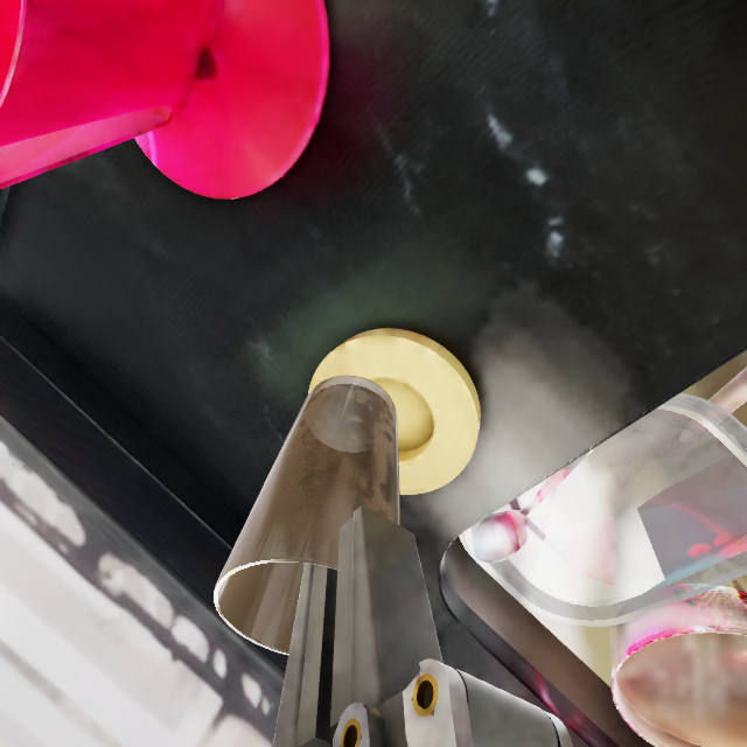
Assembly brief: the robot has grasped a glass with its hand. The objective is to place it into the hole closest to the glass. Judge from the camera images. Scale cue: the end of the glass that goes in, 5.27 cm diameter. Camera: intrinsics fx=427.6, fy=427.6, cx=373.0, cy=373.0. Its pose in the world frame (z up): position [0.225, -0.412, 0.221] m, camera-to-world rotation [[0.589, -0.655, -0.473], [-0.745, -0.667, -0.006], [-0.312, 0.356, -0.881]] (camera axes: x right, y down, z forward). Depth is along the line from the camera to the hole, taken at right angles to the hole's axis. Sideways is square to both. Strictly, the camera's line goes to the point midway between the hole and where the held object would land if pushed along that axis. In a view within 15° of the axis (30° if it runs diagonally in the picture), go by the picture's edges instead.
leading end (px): [350, 412]
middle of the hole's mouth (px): [387, 420]
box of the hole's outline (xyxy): [343, 376, 433, 462]
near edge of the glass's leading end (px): [373, 380]
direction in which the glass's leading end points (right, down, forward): [0.09, -0.55, 0.83]
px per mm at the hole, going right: 1.8
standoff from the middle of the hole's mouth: 8.6 mm
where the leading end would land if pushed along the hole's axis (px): [356, 405]
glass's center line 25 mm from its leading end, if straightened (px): [333, 433]

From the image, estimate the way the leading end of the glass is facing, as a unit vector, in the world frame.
[0.02, 0.30, -0.96]

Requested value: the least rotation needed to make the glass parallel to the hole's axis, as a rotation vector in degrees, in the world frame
[-17, 1, 0]

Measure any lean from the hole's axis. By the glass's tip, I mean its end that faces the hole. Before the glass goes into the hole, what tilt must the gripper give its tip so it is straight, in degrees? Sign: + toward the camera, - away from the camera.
-3°

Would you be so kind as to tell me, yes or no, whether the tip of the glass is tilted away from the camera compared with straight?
No

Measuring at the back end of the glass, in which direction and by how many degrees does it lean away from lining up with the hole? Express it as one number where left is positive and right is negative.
-17°

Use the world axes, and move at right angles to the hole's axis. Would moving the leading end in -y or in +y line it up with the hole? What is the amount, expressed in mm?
18.9 mm -y

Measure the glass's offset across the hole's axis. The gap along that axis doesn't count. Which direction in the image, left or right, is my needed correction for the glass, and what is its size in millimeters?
Right, 19.5 mm
